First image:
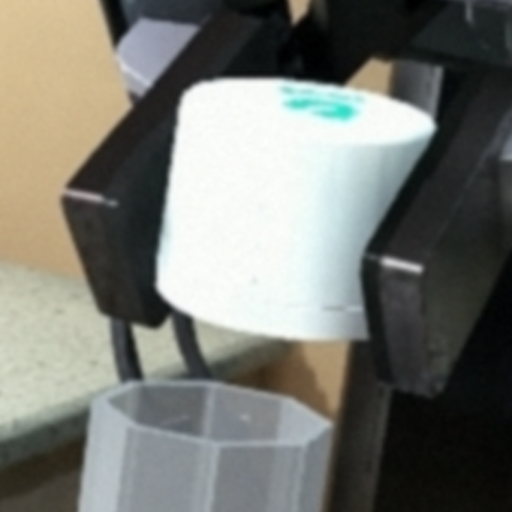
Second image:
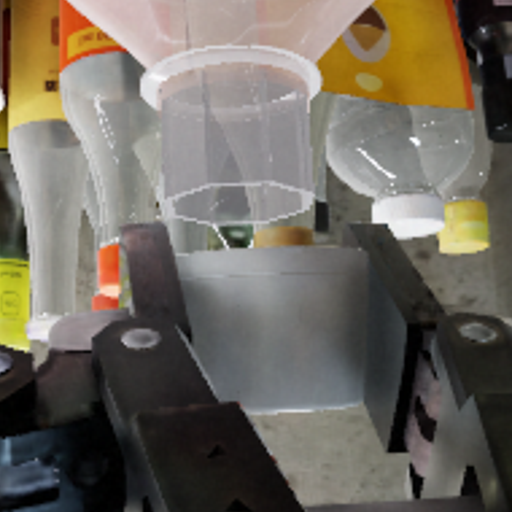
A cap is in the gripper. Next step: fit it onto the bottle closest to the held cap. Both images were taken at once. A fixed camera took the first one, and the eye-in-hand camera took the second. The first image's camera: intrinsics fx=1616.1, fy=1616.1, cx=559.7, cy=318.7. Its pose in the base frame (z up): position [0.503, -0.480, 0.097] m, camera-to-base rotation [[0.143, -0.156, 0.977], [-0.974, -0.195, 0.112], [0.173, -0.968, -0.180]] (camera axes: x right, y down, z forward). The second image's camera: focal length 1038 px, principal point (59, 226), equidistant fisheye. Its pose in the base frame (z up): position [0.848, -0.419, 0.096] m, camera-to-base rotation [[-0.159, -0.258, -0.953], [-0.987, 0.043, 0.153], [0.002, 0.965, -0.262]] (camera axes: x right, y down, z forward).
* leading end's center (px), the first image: (293, 295)
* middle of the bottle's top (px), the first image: (214, 411)
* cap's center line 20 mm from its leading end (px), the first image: (310, 134)
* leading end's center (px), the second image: (264, 257)
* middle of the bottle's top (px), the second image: (238, 205)
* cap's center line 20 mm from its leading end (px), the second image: (269, 385)
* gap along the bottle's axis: 0.012 m
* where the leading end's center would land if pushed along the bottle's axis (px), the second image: (260, 180)
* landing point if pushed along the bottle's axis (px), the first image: (279, 393)

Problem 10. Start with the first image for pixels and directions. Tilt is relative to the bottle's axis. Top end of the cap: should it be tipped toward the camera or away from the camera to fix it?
away

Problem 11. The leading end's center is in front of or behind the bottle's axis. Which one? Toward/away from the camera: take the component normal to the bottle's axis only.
behind

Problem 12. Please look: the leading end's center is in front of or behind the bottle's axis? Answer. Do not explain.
behind

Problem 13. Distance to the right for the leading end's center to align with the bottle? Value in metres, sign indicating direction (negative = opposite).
-0.007

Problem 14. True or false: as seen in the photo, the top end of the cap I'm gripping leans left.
True

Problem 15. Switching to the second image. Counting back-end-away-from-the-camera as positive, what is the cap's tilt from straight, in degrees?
8 degrees

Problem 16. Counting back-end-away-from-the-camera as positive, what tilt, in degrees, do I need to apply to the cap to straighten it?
-8 degrees
